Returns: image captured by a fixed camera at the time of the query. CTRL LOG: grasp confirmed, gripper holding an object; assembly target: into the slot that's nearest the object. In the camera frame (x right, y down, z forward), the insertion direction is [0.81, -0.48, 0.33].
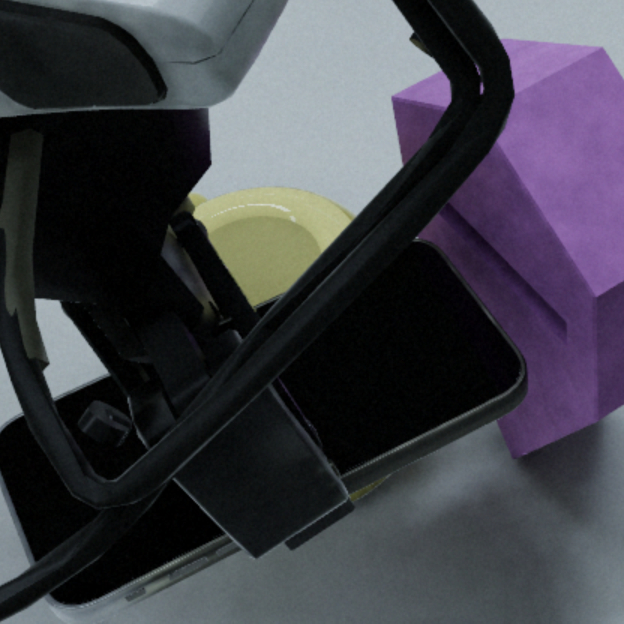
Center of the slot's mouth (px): (491, 257)
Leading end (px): (482, 308)
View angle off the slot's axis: 70°
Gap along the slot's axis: 8.4 mm
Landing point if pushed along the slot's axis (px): (504, 294)
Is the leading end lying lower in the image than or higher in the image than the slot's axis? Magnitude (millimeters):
Lower, 11.8 mm
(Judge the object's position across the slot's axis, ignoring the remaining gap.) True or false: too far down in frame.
True
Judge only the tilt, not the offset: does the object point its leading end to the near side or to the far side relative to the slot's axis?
Near side
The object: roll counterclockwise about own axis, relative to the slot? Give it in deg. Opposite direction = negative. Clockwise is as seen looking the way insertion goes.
2
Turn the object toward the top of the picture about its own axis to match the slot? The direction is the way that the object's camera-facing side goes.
No
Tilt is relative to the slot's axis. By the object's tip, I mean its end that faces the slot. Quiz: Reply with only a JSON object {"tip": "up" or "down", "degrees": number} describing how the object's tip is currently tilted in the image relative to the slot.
{"tip": "down", "degrees": 5}
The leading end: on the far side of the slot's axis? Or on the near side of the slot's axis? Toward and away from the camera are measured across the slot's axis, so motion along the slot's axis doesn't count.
Far side
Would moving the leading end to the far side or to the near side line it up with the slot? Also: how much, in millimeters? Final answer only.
Near side, 7.4 mm
